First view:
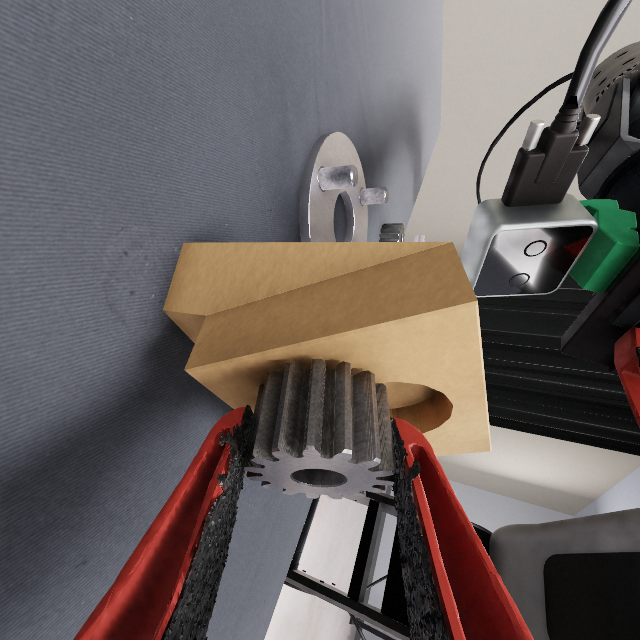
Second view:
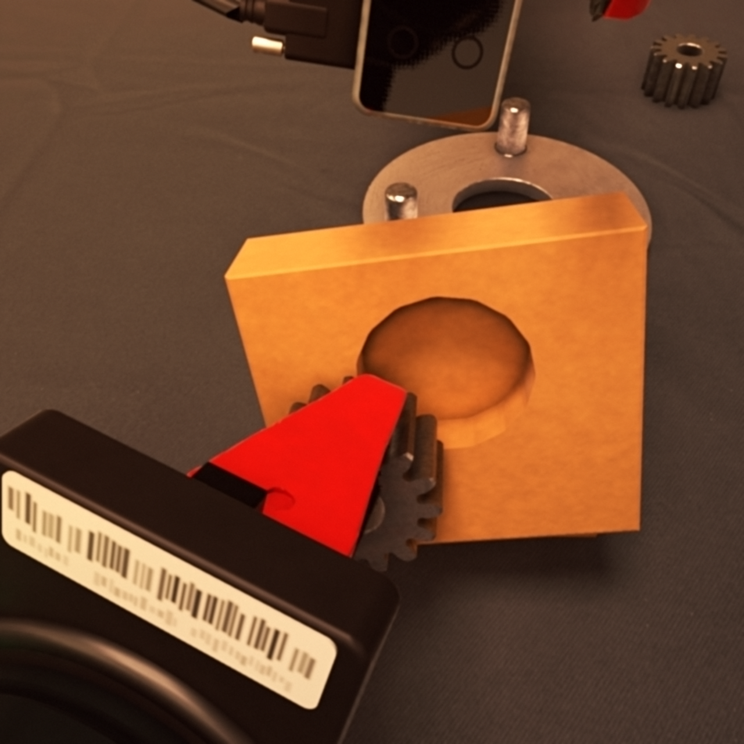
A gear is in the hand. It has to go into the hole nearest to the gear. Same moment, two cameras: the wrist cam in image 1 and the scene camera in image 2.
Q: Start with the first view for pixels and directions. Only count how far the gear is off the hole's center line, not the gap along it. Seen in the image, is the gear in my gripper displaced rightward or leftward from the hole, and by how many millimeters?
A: Leftward, 23 mm

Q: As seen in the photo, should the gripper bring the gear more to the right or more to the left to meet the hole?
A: It should bring it more to the right.

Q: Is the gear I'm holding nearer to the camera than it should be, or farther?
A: It's nearer than it should be.

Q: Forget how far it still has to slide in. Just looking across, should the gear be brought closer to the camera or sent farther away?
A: farther away

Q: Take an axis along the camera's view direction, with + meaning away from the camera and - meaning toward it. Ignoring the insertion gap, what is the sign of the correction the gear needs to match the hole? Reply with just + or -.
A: +
